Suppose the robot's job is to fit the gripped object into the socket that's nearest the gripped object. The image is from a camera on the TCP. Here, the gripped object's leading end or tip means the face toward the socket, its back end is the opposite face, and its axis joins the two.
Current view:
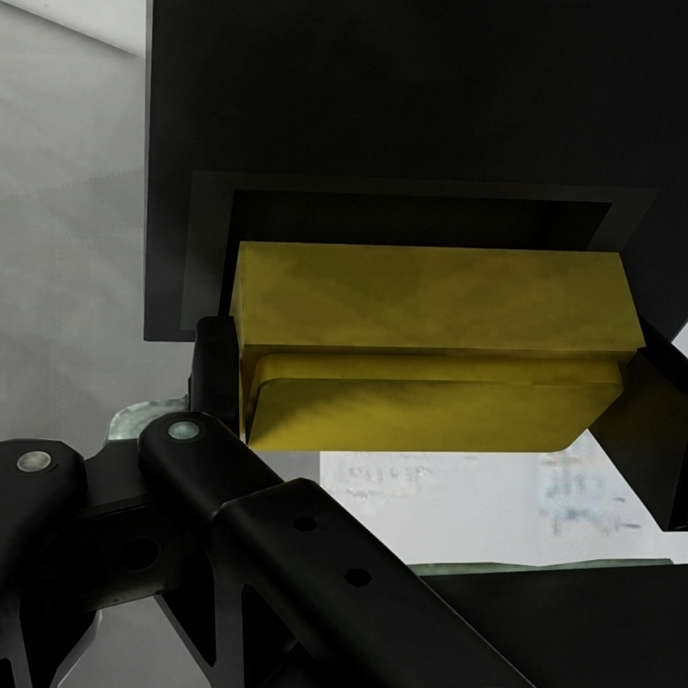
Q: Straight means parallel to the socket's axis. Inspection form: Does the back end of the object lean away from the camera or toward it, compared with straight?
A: The back end leans 6° away from the camera.
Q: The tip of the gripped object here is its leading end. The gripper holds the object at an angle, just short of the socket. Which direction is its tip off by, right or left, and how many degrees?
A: Right, 4 degrees
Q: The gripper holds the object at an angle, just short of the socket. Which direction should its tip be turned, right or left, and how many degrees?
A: Left, 4 degrees
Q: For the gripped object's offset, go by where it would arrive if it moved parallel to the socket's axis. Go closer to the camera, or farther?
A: Closer.
